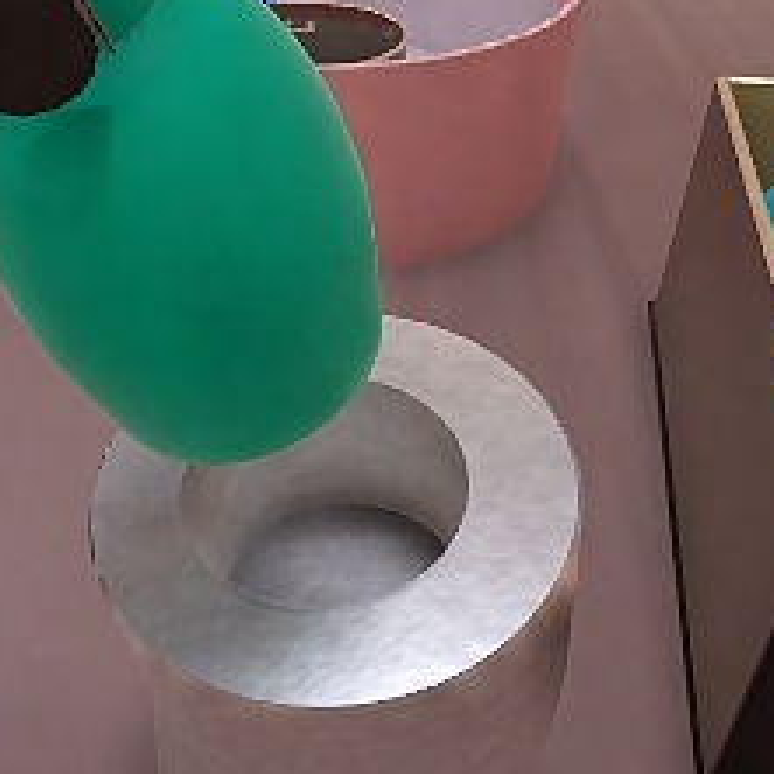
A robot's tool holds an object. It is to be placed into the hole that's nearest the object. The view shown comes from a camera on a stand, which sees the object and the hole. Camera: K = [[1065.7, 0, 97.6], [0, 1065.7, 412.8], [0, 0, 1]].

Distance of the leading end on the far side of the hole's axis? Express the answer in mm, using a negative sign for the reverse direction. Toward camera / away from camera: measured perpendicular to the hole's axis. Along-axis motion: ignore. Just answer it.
-4

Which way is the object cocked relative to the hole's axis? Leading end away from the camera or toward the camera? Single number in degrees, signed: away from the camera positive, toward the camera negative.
-2

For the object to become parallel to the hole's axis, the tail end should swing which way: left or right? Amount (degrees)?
Right, 9 degrees

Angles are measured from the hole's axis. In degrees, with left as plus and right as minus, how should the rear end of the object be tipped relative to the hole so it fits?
-9°

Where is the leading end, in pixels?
[245, 360]

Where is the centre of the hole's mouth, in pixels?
[318, 483]

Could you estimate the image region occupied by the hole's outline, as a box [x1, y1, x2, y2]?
[179, 376, 468, 608]

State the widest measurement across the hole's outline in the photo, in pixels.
291 px

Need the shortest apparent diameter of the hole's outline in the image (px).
232 px

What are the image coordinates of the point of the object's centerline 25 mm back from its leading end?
[126, 122]

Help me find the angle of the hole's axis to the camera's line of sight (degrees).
36 degrees

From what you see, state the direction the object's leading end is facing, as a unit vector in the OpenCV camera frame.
[0.42, 0.61, 0.67]

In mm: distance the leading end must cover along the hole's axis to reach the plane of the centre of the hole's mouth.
24 mm

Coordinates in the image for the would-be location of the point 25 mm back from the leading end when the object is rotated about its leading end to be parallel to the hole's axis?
[182, 108]

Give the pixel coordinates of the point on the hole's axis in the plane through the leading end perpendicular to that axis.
[284, 317]

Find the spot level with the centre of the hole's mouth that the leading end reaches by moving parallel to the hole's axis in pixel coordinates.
[286, 522]
